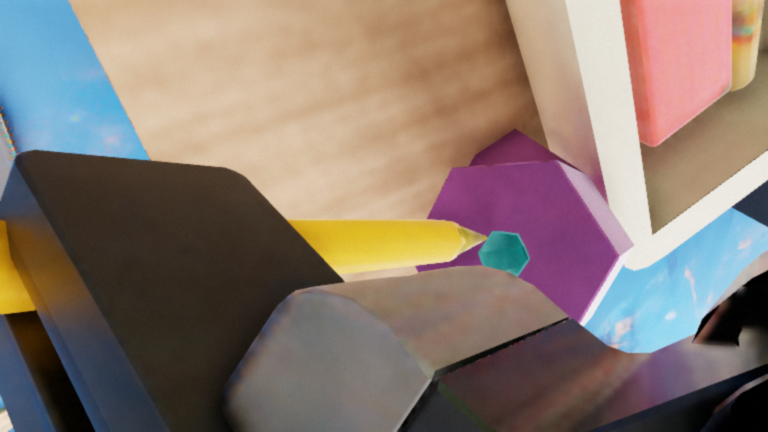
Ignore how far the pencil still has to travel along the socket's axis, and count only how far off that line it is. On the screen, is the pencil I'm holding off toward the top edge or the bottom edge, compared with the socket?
top
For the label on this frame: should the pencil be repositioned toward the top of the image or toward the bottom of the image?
Bottom
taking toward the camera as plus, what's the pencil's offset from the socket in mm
-2 mm
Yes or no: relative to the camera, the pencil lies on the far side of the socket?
Yes
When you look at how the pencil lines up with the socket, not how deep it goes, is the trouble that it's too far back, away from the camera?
Yes
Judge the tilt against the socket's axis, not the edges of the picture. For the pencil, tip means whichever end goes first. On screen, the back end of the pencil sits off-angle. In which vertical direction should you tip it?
Down
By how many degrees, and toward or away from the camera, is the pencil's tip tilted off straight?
8.5 degrees, toward the camera.
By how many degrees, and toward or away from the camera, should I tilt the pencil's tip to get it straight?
8.5 degrees, away from the camera.
